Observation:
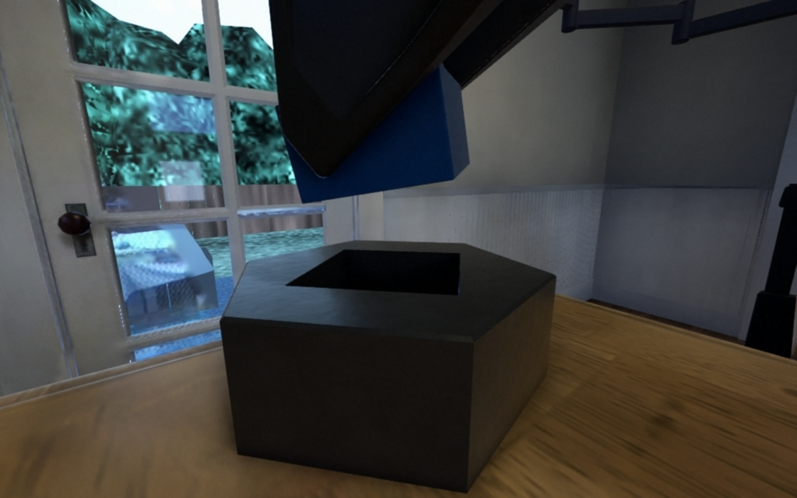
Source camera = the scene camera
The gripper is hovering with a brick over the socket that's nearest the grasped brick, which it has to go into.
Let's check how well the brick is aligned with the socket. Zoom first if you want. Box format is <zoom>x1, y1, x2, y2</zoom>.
<zoom>240, 50, 580, 390</zoom>
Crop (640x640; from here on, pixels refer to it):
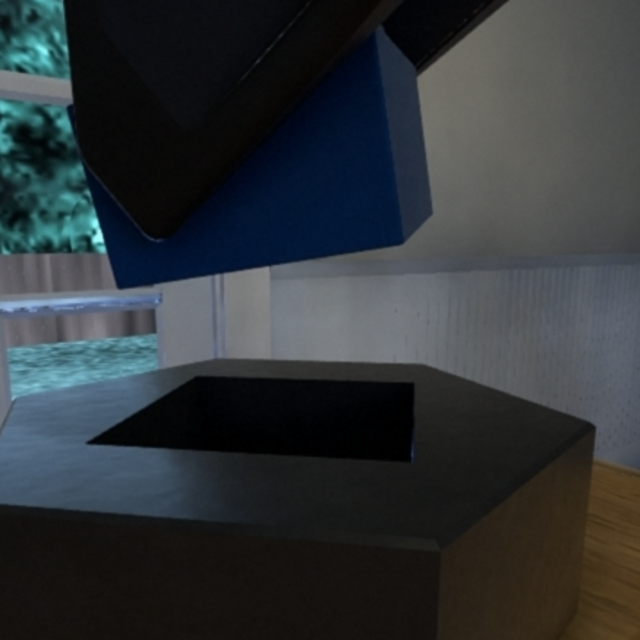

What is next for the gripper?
Tilt the brick's top 10 degrees right and 5 degrees farther from the camera, pivoting on its leading end. Turn it 7 degrees counterclockwise, as seen from its top. Shift the brick 2.3 mm left. Then push it straight in.

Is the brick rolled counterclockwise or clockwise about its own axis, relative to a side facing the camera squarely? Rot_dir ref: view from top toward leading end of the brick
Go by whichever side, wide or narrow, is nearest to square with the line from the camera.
Clockwise

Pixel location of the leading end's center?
[294, 247]

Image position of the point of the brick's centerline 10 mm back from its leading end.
[278, 165]

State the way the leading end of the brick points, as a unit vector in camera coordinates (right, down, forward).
[0.19, 0.94, 0.29]

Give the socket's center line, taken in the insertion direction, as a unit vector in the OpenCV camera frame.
[0.01, 0.98, 0.21]

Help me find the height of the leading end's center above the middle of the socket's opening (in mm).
21.2 mm

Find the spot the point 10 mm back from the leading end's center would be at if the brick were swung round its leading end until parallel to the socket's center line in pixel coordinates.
[293, 164]

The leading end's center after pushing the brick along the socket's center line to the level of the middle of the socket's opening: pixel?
[295, 409]
